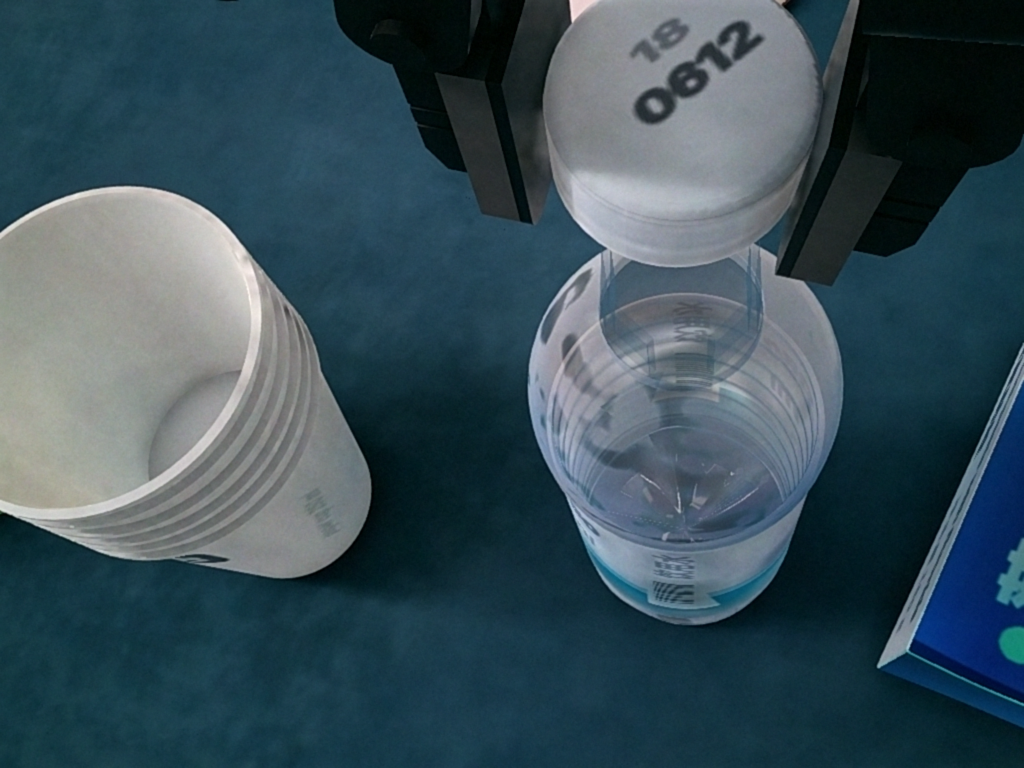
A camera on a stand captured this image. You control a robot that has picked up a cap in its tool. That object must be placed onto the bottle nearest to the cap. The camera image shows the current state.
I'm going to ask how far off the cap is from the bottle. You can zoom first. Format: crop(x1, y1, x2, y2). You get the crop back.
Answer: crop(470, 0, 890, 420)
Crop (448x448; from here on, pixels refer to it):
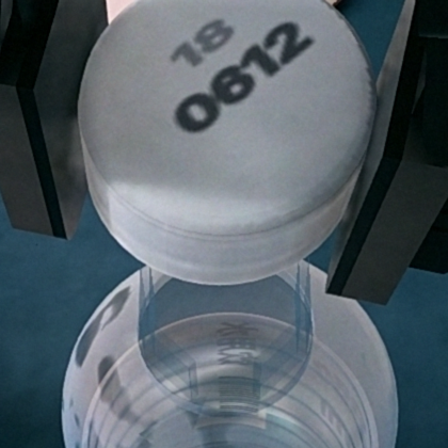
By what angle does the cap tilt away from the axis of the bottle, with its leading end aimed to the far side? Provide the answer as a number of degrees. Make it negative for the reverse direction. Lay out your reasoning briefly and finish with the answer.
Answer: If it were straight, the cap would be seen about 33° from end-on
It's seen about 26° from end-on
Its back end leans 33 - 26 = 7° to the near side, so its leading end points to the far side
=> 7
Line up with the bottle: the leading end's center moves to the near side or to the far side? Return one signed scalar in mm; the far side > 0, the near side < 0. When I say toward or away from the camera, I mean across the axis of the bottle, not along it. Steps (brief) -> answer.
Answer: Leading end at (219, 164), bottle at (223, 289)
Gap along the axis ≈ 30.8 mm
Pushed straight on, it lands at (222, 287)
Its miss has a component of 1.8 px to the far side
Scale that way ≈ 6.44 px/mm
Offset = 1.8 / 6.44 = 0.3 mm
=> -0.3
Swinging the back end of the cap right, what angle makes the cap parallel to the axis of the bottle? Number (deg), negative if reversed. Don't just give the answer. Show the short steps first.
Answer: Leading end at (219, 164)
10 mm back along its center line: (223, 121)
If it were straight, that would be at (218, 112)
The difference has a component of 5.1 px right
At about 9.48 px/mm, that's 5.1 / 9.48 = 0.5 mm
Its back end leans asin(0.5 / 10) = 3° that way, so its leading end points left
=> -3
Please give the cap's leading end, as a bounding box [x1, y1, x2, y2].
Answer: [87, 45, 355, 289]
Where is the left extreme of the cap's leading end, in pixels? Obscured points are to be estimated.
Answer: (87, 168)
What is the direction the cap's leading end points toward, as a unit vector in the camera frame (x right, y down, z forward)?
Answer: [0.10, 0.25, 0.96]
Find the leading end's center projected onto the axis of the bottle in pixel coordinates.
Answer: (220, 166)
